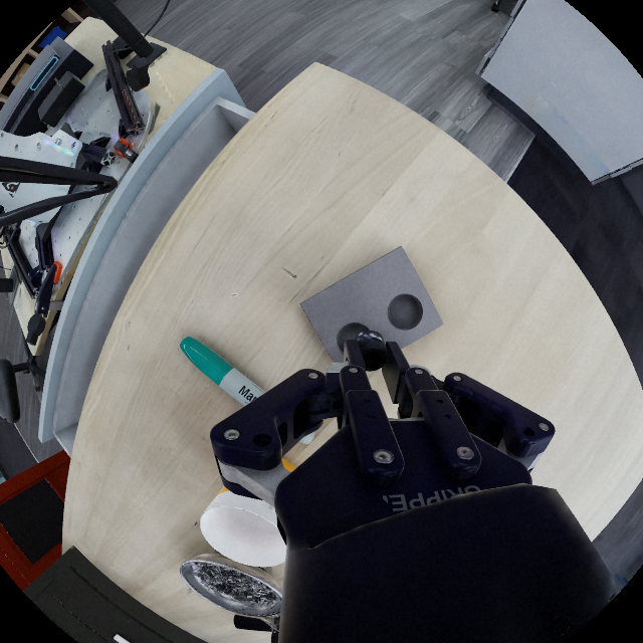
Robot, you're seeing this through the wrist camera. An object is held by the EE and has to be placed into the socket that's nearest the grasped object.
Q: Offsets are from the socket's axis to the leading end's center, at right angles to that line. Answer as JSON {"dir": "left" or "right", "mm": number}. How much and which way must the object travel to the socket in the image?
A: {"dir": "left", "mm": 9}

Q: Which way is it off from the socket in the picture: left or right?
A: Right

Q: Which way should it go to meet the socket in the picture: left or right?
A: Left

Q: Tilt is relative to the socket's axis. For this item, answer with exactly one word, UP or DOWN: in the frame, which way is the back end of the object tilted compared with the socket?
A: DOWN

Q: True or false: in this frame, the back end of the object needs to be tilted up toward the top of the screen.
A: True

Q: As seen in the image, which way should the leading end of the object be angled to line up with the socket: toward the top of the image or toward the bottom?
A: bottom
